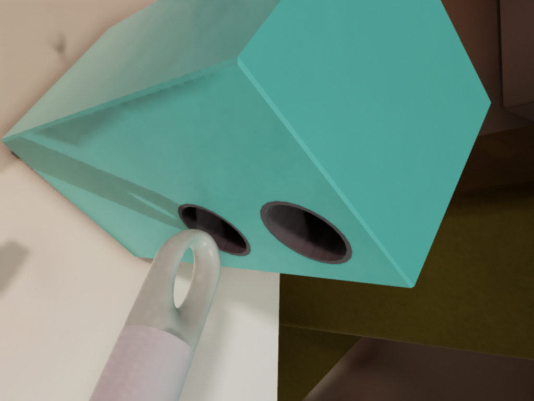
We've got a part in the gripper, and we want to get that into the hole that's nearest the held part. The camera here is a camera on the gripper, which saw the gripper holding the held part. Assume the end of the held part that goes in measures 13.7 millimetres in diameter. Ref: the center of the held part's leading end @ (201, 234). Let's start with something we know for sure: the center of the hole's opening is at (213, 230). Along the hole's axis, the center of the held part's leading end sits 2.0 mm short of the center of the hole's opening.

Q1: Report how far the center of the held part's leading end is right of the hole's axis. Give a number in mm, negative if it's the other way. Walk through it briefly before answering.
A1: Leading end at (201, 234), hole at (213, 230)
Gap along the axis ≈ 2.0 mm
Pushed straight in, it lands at (206, 227)
Its miss has a component of 8.5 px left
Scale that way ≈ 4.87 px/mm
Offset = 8.5 / 4.87 = 1.7 mm
So: -1.7

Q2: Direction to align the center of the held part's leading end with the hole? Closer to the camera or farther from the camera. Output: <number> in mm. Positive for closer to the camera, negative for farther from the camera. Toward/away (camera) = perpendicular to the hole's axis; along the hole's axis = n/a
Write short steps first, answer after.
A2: Leading end at (201, 234), hole at (213, 230)
Gap along the axis ≈ 2.0 mm
Pushed straight in, it lands at (206, 227)
Its miss has a component of 1.1 px farther from the camera
Scale that way ≈ 1.73 px/mm
Offset = 1.1 / 1.73 = 0.6 mm
So: 0.6

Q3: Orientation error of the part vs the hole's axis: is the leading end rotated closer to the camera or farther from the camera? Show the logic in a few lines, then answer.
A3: If it were straight, the part would be seen about 70° from end-on
It's seen about 57° from end-on
Its rear end leans 70 - 57 = 13° closer to the camera, so its leading end points farther from the camera
So: Farther
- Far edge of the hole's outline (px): (206, 241)
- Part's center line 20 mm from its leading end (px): (166, 321)
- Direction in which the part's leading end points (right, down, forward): [0.23, -0.74, 0.63]
